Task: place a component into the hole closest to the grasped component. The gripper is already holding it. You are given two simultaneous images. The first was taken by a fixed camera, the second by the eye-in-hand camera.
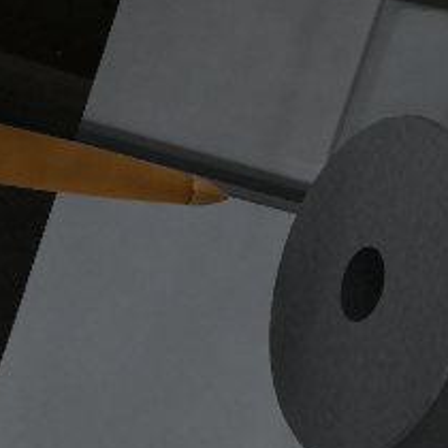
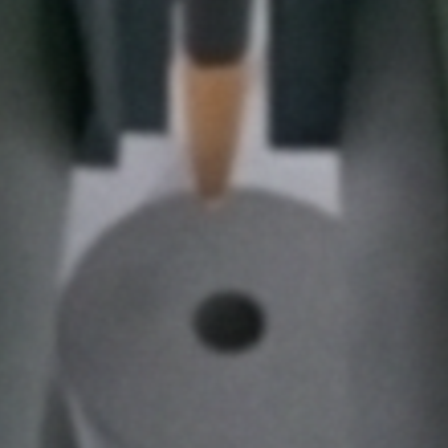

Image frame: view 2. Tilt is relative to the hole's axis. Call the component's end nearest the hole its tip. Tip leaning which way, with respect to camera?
Away from the camera.

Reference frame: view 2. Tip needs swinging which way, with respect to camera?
Toward the camera.

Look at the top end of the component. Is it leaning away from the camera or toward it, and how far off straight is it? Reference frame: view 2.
Toward the camera, 6 degrees

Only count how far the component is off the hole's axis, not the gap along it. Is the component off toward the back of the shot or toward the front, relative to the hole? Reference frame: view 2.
Toward the back

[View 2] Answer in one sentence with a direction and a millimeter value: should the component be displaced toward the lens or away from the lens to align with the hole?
It should be displaced 7.8 mm toward the lens.

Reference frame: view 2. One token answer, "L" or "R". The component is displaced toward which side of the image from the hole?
L

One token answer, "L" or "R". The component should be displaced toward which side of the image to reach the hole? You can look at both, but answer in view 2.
R

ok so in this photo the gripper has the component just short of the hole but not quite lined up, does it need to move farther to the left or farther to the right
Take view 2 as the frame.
farther to the right
